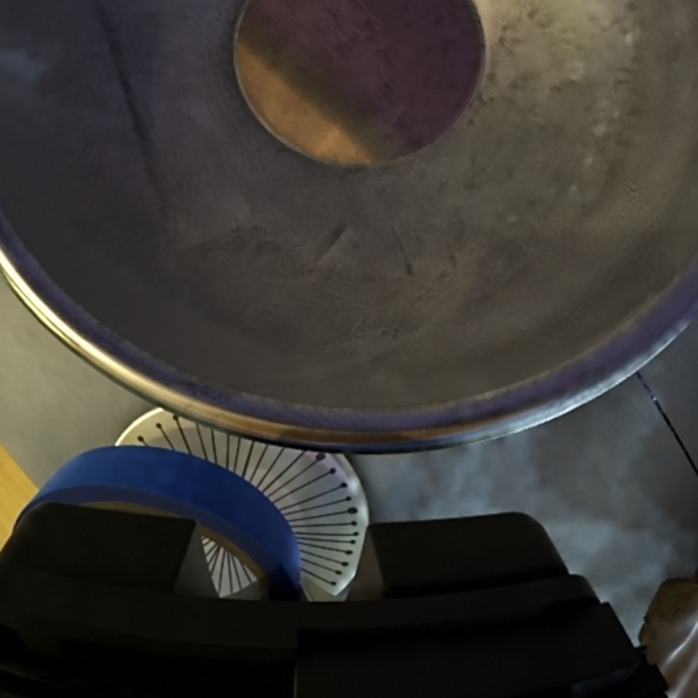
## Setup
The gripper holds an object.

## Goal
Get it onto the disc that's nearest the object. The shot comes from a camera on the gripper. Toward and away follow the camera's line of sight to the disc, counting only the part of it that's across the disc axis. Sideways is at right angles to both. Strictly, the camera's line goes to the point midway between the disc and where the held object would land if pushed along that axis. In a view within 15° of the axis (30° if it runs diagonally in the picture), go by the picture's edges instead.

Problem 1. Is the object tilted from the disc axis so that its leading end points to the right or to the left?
Left
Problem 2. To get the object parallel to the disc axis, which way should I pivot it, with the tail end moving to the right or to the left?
Left
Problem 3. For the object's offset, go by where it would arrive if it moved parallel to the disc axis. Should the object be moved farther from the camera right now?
No
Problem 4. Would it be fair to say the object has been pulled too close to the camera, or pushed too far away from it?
pushed
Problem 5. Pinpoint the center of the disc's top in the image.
(226, 525)
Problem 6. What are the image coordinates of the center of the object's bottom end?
(162, 563)
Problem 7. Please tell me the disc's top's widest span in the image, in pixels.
275
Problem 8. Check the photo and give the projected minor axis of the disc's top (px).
209
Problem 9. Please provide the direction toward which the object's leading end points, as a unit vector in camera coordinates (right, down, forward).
[0.02, -0.15, 0.99]
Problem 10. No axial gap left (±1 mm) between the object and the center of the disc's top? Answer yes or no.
No
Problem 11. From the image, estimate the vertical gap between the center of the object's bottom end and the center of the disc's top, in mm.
25
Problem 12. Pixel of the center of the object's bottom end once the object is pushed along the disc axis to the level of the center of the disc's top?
(186, 525)
